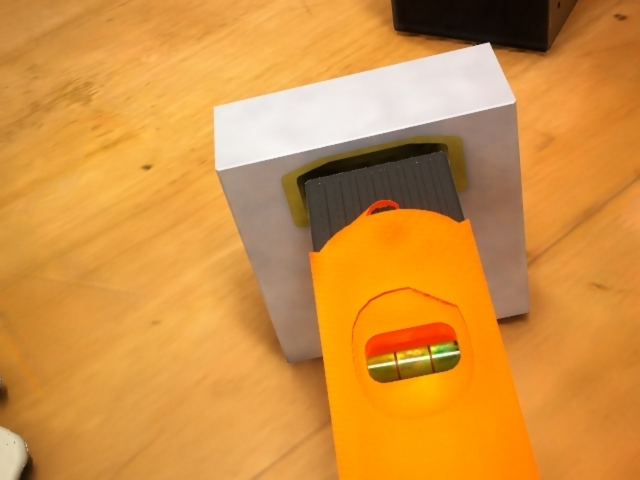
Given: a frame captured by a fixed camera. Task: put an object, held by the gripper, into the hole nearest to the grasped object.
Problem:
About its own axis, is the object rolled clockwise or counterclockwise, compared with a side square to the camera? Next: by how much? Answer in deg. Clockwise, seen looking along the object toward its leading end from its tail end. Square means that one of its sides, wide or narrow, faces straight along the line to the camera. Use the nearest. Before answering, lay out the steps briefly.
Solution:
Across its leading end, its midline runs from [307, 188] to [446, 158]
Square to the camera, that would run from [306, 188] to [446, 159]
So it's rolled about 1° counterclockwise
=> 1° counterclockwise

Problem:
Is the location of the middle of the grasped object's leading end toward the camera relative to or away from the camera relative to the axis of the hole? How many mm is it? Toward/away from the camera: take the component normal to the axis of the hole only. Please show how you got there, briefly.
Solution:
Leading end at [376, 173], hole at [375, 181]
Gap along the axis ≈ 3.9 mm
Pushed straight in, it lands at [374, 165]
Its miss has a component of 16.4 px toward the camera
Scale that way ≈ 2.73 px/mm
Offset = 16.4 / 2.73 = 6.0 mm
=> 6.0 mm toward

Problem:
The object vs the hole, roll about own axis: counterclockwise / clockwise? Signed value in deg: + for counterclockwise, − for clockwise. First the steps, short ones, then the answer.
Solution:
Across its leading end, its midline runs from [307, 188] to [446, 158]
Matched to the hole, that would run from [306, 188] to [446, 159]
So it's rolled about 0°
=> 0

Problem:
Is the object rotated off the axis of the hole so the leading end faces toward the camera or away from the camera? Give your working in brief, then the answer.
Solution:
If it were straight, the object would be seen about 40° from end-on
It's seen about 49° from end-on
Its tail end leans 49 - 40 = 9° away from the camera, so its leading end points toward the camera
=> Toward

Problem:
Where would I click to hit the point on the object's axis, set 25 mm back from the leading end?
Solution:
[390, 245]

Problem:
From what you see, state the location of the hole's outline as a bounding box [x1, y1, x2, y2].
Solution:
[296, 143, 452, 219]

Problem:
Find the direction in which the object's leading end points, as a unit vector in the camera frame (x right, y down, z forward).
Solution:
[-0.11, -0.79, 0.60]

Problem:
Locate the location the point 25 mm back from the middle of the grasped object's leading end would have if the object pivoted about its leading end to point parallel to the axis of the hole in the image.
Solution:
[390, 234]
